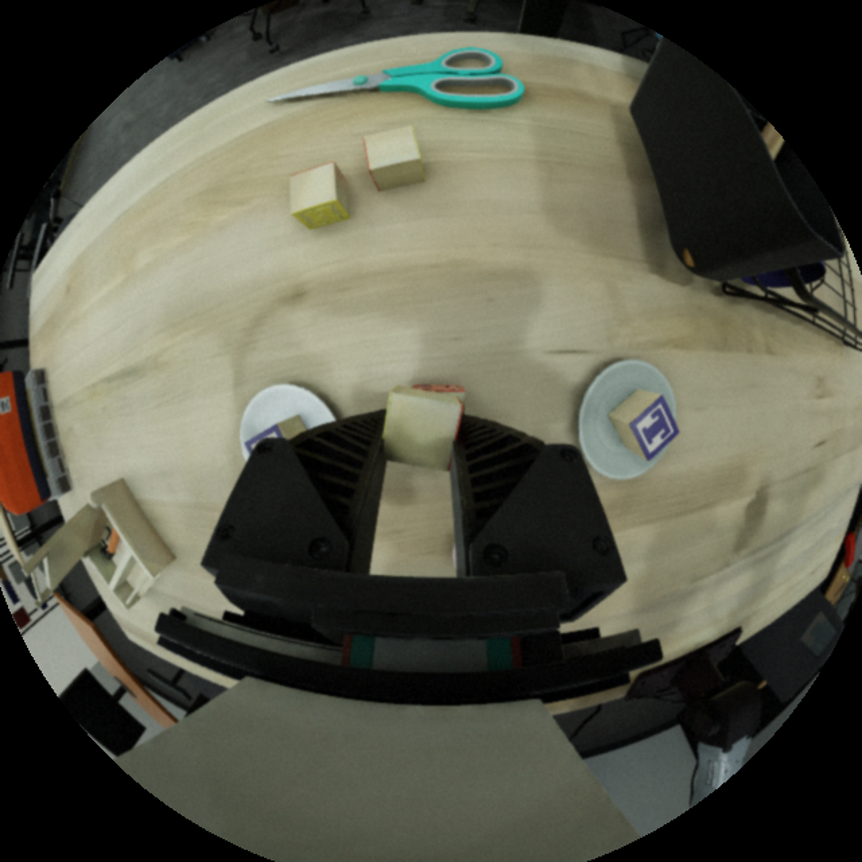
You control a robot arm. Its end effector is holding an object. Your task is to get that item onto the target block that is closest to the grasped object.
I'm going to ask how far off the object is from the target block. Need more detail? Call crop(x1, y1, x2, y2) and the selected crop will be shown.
crop(350, 350, 490, 490)
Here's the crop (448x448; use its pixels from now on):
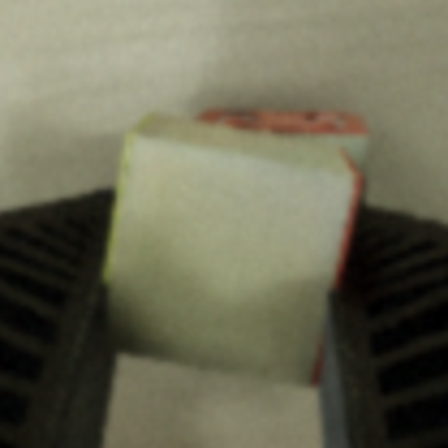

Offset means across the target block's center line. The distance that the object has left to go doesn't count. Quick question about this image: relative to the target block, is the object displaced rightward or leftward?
It's displaced leftward.

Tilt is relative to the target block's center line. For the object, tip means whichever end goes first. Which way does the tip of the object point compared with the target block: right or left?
Left

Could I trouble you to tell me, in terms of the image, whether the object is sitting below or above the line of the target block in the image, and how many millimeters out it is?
Above, 1.2 mm

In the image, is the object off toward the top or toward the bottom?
Top

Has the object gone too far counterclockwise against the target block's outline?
No

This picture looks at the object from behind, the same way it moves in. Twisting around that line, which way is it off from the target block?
Clockwise.

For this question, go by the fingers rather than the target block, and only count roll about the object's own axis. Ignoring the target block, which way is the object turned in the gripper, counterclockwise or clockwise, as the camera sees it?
It's turned clockwise in the gripper.

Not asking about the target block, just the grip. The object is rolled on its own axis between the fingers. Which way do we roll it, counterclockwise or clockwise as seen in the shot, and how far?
Counterclockwise, 9°

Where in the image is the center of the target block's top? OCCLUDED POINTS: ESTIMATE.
[275, 219]

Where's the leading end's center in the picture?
[231, 220]

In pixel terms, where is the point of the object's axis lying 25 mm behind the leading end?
[225, 258]

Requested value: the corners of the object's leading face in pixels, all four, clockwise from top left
[152, 112], [344, 148], [307, 325], [122, 291]

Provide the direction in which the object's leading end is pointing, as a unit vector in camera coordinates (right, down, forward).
[0.00, -0.23, 0.97]

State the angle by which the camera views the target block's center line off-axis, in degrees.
12 degrees

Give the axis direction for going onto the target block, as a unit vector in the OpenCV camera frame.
[0.06, -0.23, 0.97]

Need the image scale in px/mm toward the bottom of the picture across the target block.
6.0

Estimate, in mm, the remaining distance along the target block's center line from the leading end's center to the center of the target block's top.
Unclear when looking along the axis: probably 0 to 12 mm. A side view would settle it.

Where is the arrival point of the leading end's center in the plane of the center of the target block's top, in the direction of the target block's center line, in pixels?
[235, 212]

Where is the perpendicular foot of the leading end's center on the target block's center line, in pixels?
[273, 228]
